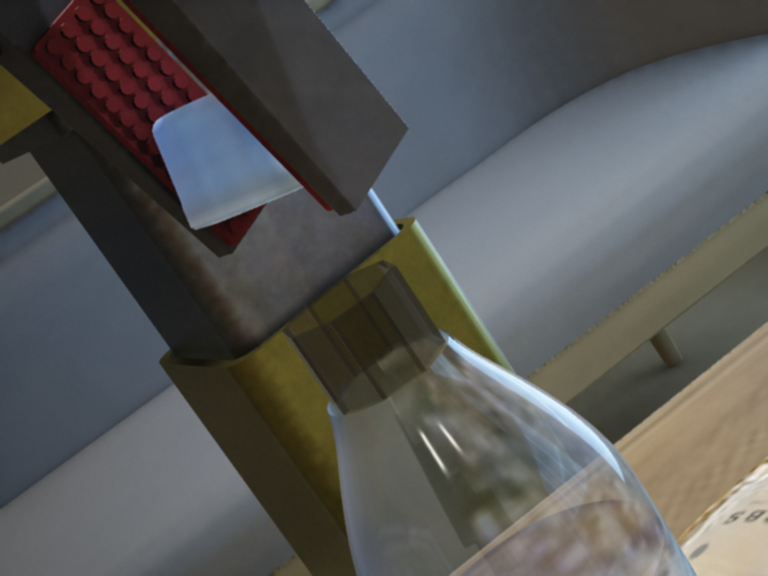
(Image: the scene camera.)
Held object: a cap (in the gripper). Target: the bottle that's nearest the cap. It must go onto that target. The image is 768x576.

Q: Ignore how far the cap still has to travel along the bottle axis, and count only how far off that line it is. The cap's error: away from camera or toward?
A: Away from the camera.
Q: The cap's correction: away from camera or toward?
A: Toward the camera.
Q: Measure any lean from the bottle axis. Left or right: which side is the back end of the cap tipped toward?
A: Right
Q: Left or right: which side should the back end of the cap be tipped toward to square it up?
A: Left
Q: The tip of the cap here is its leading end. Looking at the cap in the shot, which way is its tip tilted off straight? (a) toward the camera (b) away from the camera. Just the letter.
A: a
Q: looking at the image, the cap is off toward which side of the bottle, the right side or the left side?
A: the left side
